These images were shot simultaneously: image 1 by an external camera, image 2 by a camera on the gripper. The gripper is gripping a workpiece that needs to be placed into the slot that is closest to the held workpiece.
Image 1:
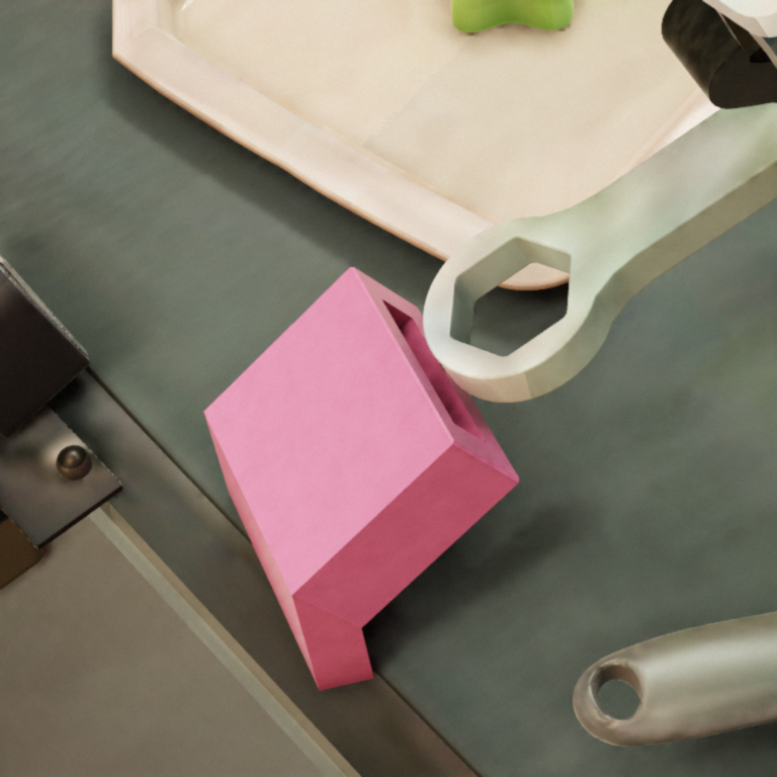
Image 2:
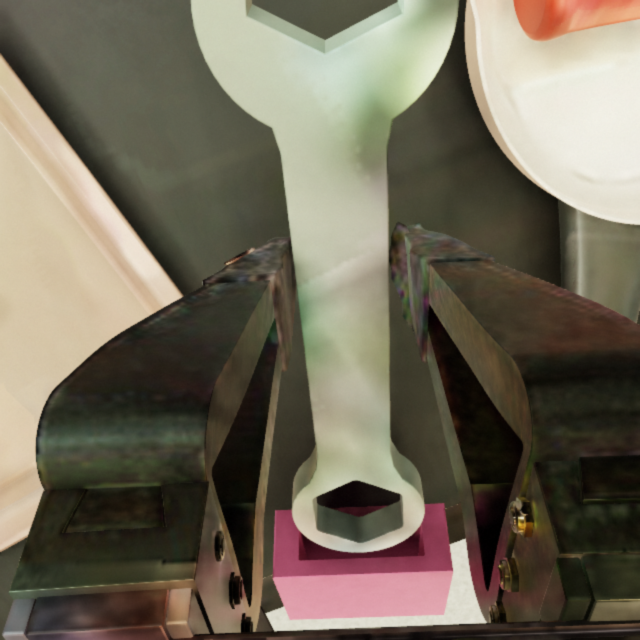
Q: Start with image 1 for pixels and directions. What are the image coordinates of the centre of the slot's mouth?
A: (432, 369)

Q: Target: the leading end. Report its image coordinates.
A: (439, 362)

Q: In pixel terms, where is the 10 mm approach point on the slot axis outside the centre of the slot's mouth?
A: (469, 334)

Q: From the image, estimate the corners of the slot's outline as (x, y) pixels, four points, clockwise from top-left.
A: (381, 298), (412, 318), (486, 442), (454, 423)

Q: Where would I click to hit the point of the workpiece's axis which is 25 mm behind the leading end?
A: (547, 289)

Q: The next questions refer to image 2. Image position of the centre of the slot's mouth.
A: (360, 541)

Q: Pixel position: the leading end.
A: (360, 539)

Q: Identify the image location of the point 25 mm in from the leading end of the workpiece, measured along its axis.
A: (357, 484)

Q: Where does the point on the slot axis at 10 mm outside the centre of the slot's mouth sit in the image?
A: (359, 528)

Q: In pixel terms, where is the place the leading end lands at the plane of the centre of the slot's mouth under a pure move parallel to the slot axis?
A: (360, 541)

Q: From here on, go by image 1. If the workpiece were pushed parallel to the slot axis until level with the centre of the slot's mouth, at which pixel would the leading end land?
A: (432, 369)

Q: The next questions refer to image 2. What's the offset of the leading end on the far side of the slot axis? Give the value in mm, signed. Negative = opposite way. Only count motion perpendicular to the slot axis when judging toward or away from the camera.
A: -0.1

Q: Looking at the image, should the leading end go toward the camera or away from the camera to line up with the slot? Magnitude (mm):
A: 0.1 mm away

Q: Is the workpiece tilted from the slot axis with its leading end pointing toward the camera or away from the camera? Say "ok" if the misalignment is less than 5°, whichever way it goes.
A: Toward

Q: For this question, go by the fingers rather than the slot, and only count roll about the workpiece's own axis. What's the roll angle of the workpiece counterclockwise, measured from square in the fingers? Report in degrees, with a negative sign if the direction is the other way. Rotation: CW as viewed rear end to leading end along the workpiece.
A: -0.8
